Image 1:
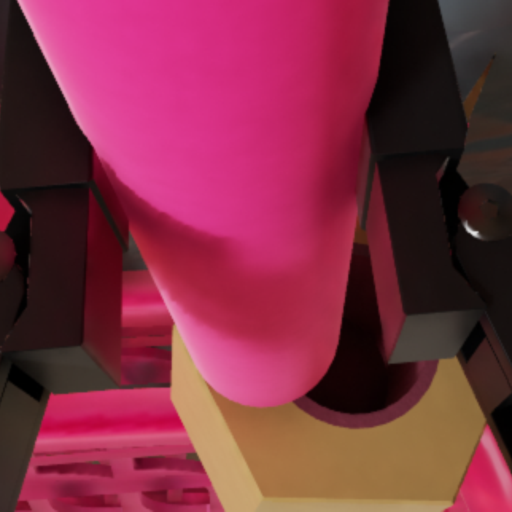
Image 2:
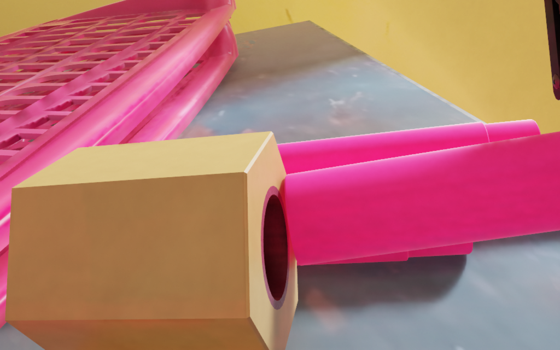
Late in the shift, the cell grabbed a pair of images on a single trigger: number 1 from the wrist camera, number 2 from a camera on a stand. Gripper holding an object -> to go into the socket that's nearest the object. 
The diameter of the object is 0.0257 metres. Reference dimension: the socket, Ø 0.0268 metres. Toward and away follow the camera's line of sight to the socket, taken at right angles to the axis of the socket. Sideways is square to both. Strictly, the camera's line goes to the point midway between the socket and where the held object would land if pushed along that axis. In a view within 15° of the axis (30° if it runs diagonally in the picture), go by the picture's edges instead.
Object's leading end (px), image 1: x=262, y=325
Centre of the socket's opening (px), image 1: x=350, y=330
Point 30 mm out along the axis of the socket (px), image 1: x=383, y=273
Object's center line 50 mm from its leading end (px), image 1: x=248, y=233
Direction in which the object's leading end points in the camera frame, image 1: [0.04, 0.52, 0.86]
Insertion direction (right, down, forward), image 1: [-0.08, 0.56, 0.83]
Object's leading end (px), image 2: x=293, y=219
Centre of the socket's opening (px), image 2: x=276, y=246
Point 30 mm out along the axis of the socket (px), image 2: x=396, y=242
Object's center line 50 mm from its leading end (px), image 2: x=475, y=192
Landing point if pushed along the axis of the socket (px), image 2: x=286, y=220
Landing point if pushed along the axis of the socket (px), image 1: x=262, y=328
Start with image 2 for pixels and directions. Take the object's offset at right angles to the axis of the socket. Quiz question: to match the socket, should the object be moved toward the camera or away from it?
Toward it
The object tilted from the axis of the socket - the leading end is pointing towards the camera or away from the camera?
Towards
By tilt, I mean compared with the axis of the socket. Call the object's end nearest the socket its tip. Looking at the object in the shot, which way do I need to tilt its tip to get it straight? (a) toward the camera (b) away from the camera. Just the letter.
b
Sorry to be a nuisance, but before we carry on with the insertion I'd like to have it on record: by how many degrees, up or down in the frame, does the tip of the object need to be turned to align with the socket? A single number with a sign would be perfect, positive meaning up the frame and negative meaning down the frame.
+6°
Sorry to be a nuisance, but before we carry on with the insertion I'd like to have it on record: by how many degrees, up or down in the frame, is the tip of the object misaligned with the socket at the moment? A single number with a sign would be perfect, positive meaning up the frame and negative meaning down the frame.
-6°
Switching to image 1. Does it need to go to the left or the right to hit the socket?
right
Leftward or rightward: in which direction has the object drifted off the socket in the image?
Leftward
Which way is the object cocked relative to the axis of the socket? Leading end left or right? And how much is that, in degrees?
Right, 5°
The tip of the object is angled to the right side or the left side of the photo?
It is angled to the right side.
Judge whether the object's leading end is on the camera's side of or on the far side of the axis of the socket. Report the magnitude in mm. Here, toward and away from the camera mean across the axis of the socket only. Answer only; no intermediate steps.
Camera's side, 6.7 mm
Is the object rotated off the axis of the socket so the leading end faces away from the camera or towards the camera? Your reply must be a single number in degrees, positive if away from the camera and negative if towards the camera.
6
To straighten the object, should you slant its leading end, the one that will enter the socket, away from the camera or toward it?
toward
